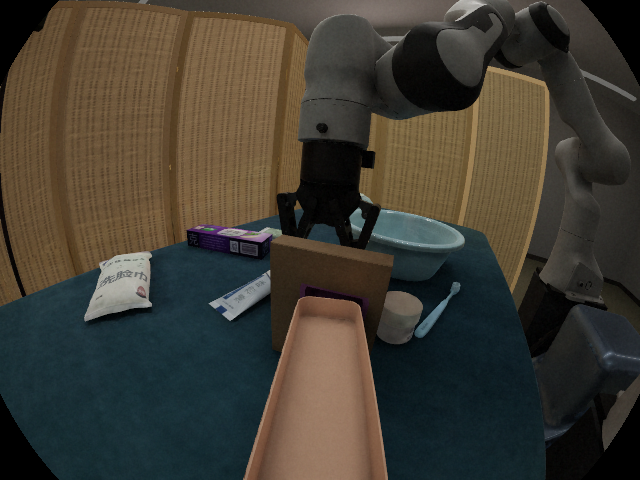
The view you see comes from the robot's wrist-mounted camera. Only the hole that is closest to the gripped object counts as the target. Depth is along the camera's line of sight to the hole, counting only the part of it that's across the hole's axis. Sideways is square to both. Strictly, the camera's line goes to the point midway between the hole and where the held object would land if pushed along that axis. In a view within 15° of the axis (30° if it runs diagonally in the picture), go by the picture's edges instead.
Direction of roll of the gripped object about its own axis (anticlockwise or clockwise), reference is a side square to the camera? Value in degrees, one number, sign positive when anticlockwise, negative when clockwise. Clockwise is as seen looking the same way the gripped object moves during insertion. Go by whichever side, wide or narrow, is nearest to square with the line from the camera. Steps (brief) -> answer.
Across its leading end, its midline runs from [305, 304] to [351, 309]
Square to the camera, that would run from [305, 306] to [351, 308]
So it's rolled about 4° clockwise
Answer: -4
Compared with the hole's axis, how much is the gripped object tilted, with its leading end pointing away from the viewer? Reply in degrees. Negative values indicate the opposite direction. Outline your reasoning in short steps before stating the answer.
Leading end at [328, 307]
50 mm back along its center line: [326, 345]
If it were straight, that would be at [306, 346]
The difference has a component of 8.8 px toward the viewer
At about 1.06 px/mm, that's 8.8 / 1.06 = 8.3 mm
Its back end leans asin(8.3 / 50) = 10° that way, so its leading end points away from the viewer
Answer: 10
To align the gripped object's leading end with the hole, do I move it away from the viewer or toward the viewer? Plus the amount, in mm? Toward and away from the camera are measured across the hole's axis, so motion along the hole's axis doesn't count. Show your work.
Leading end at [328, 307], hole at [332, 302]
Gap along the axis ≈ 11.8 mm
Pushed straight in, it lands at [332, 300]
Its miss has a component of 1.9 px toward the viewer
Scale that way ≈ 0.95 px/mm
Offset = 1.9 / 0.95 = 2.0 mm
Answer: away, 2.0 mm
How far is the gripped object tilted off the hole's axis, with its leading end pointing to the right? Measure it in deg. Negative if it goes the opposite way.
-12
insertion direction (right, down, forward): [0.31, -0.29, 0.90]
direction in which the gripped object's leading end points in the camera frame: [0.06, -0.23, 0.97]
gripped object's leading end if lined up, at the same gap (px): [328, 309]
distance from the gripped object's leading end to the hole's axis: 2.3 mm
